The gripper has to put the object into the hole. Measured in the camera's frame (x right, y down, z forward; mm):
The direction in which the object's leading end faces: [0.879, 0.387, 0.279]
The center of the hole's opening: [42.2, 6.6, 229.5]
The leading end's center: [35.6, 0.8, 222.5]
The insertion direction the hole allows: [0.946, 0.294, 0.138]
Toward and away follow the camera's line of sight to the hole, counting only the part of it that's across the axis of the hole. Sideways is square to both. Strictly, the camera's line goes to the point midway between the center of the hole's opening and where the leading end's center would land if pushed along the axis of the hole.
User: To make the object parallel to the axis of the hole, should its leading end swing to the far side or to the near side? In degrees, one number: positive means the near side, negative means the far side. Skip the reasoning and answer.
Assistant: +8.1
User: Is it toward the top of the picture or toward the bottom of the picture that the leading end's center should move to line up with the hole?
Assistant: Down
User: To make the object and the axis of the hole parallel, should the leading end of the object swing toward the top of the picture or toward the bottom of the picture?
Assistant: Up
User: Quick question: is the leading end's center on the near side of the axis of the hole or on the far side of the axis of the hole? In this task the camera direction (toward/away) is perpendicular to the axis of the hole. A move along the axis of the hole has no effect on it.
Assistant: Near side
